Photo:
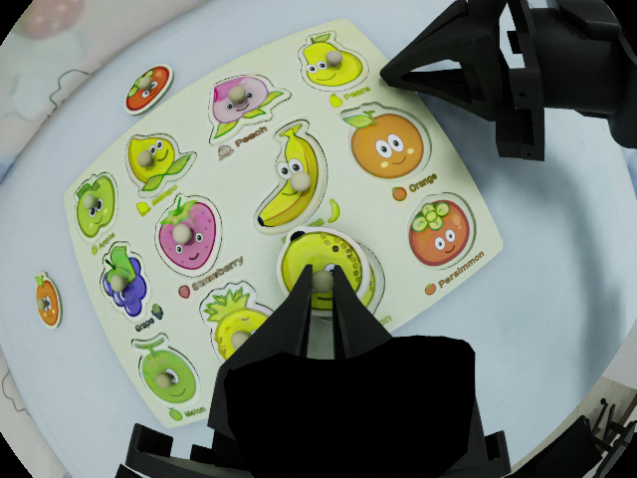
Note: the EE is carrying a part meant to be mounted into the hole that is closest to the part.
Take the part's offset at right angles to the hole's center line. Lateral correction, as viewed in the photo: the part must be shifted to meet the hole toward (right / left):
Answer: Right
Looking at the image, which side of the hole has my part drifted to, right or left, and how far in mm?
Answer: Left, 12 mm
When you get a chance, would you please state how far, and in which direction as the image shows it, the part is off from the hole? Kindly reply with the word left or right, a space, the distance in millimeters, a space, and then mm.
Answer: left 12 mm
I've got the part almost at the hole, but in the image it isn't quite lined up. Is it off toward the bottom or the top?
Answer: top
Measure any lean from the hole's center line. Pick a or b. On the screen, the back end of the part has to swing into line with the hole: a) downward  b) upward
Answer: b
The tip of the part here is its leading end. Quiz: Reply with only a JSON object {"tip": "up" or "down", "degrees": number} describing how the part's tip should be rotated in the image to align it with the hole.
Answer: {"tip": "down", "degrees": 15.6}
